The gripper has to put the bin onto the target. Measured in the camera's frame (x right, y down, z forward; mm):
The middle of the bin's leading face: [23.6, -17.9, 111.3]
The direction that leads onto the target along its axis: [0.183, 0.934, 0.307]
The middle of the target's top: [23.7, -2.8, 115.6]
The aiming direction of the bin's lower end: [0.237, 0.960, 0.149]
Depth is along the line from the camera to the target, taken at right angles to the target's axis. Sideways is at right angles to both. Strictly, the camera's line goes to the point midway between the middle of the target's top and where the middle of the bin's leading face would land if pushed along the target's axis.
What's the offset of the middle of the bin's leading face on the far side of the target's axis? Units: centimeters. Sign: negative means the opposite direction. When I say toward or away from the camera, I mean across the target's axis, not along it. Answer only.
0.11

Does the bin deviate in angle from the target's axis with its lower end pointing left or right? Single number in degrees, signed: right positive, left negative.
5

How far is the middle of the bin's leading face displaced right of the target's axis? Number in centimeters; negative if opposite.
0.26

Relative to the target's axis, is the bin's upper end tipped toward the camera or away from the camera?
away
